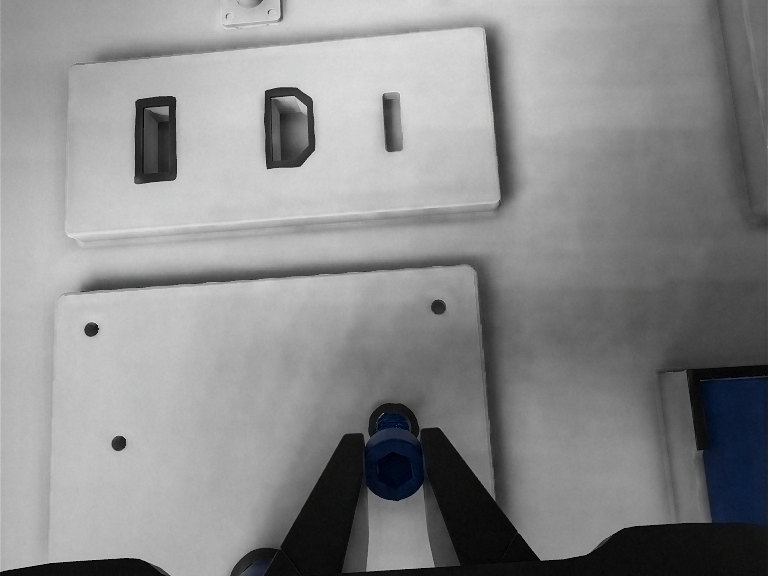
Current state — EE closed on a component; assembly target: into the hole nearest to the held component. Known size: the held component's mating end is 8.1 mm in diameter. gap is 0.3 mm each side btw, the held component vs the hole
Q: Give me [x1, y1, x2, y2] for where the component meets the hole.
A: [340, 390, 440, 490]
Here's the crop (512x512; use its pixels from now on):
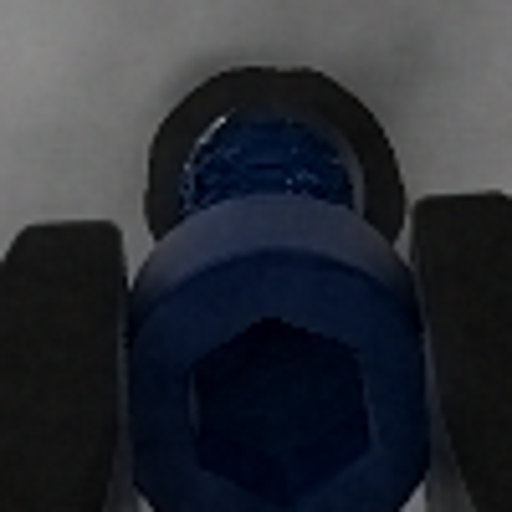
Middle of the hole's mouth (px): [273, 194]
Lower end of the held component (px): [265, 198]
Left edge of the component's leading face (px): [177, 200]
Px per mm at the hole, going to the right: 20.8
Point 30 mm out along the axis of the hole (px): [228, 230]
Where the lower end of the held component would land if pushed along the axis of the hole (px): [269, 195]
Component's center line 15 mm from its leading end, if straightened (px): [244, 215]
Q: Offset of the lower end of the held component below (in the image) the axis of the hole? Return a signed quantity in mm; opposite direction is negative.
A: 0
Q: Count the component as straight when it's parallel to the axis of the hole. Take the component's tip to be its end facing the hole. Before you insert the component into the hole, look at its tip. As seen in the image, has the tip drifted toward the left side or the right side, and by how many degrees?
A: The left side, 4 degrees
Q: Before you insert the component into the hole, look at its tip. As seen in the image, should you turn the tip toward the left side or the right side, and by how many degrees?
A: The right side, 4 degrees
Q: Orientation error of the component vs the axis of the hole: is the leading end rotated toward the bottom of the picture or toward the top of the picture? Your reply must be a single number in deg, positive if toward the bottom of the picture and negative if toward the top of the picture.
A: -14
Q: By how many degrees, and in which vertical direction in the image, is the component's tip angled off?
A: 14° up
